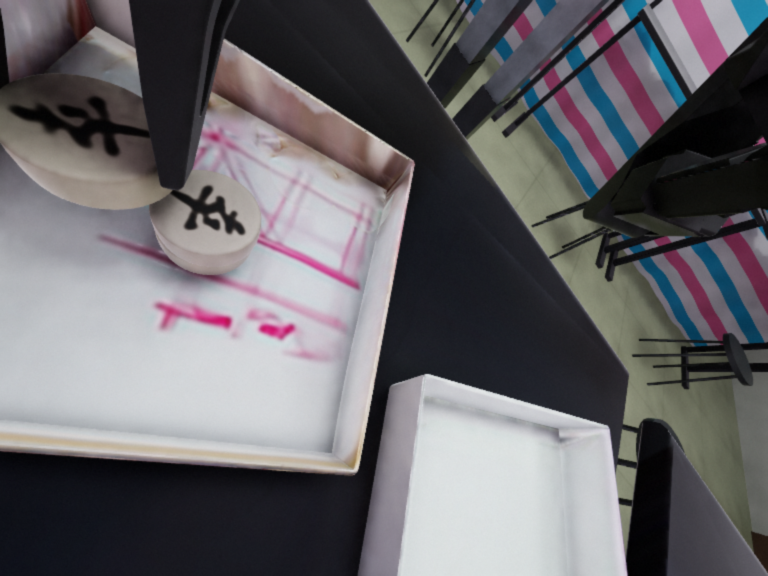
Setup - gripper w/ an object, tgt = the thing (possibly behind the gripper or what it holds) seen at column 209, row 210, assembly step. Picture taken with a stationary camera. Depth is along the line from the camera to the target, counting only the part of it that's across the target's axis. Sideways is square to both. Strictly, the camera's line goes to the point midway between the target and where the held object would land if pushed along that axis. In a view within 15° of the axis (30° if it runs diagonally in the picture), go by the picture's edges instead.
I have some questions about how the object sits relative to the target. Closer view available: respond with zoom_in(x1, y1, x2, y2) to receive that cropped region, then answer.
zoom_in(0, 0, 450, 450)
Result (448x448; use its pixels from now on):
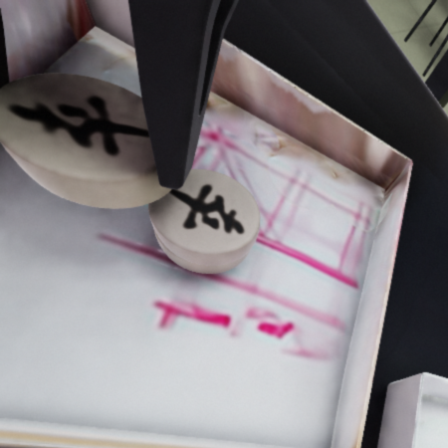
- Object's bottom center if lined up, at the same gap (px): (208, 200)
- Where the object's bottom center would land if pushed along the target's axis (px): (116, 173)
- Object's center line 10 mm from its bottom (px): (92, 125)

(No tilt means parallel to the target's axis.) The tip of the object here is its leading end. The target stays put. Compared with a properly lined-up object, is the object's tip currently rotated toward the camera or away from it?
The tip is rotated 4° toward the camera.

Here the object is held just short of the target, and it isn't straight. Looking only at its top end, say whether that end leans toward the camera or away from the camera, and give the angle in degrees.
Away from the camera, 4°
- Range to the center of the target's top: 9.1 cm
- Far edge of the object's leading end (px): (95, 115)

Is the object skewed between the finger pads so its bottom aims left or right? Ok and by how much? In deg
0°
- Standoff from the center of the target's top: 4.7 mm

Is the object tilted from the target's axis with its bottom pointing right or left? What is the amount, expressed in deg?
2° left

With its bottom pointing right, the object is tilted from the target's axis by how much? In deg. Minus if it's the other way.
-2
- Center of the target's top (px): (209, 209)
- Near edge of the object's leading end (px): (125, 210)

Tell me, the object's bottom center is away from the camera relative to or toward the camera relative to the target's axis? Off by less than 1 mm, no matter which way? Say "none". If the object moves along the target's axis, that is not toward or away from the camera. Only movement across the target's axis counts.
Away

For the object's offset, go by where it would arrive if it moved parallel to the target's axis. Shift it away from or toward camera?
Toward

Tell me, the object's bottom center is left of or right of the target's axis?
Left

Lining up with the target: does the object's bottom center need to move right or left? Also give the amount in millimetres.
16.7 mm right
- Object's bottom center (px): (109, 161)
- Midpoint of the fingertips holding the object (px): (89, 160)
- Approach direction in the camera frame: [-0.49, 0.26, 0.83]
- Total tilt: 5°
